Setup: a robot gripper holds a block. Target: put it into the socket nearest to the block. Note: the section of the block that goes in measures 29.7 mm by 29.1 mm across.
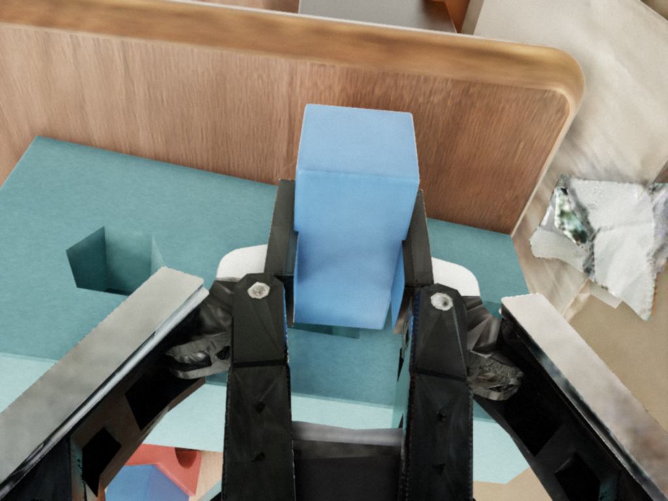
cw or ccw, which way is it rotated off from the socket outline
cw
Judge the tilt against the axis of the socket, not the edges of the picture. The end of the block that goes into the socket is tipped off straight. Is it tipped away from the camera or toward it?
away
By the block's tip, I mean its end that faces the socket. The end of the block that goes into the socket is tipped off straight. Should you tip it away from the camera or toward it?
toward
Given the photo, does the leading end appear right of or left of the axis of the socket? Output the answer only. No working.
right
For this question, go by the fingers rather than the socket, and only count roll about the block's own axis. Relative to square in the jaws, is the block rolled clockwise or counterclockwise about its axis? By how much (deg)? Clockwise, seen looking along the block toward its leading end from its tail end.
1 degree clockwise
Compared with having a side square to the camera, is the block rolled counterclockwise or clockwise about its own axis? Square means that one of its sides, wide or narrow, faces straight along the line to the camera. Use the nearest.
counterclockwise
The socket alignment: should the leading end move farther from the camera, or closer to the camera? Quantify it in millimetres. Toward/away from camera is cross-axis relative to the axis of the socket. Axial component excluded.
2.6 mm closer
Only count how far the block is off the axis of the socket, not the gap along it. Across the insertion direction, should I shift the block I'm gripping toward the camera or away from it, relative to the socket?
I should shift it toward the camera.
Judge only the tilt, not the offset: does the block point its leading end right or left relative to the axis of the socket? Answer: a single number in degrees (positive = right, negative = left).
11
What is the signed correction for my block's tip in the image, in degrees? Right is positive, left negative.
-11°
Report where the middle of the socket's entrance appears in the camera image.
(315, 293)
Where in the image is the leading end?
(338, 290)
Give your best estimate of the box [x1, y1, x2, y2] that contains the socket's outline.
[266, 252, 359, 339]
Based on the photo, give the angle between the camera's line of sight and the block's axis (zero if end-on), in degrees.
39
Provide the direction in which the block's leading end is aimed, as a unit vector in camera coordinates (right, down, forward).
[-0.07, 0.69, 0.72]
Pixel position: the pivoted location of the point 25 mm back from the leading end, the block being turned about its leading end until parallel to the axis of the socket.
(361, 239)
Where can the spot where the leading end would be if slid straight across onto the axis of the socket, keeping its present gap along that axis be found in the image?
(317, 288)
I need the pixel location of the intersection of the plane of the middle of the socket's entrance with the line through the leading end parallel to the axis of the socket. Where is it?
(336, 296)
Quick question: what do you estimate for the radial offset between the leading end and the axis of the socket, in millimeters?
7.4
